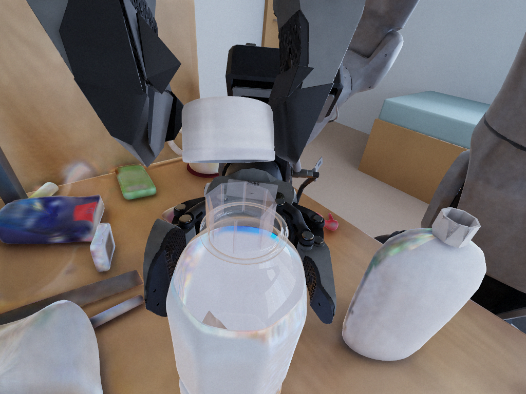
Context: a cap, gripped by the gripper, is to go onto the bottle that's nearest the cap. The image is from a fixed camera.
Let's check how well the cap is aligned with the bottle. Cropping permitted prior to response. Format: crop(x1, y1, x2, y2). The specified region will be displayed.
crop(130, 50, 330, 250)
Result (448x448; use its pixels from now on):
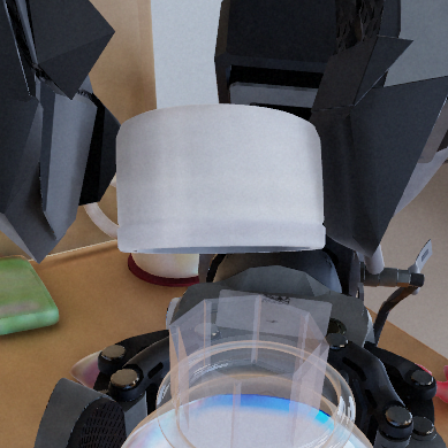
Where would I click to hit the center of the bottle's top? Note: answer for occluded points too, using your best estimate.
(248,335)
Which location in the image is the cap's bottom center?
(223,250)
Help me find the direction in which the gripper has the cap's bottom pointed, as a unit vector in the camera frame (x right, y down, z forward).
[0.02, 0.99, 0.10]
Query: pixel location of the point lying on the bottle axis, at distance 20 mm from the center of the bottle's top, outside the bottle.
(256,213)
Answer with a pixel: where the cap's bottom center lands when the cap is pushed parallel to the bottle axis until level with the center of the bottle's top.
(221,315)
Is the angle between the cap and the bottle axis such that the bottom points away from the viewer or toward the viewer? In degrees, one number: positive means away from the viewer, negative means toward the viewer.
-29
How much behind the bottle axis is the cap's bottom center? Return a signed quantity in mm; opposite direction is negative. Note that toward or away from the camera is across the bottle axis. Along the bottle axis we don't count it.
5.1
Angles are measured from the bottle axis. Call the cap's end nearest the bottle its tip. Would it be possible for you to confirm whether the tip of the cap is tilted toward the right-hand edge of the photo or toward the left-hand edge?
It is tilted toward the right-hand edge.
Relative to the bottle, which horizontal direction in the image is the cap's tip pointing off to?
Right
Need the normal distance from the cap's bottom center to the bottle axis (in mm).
6.7
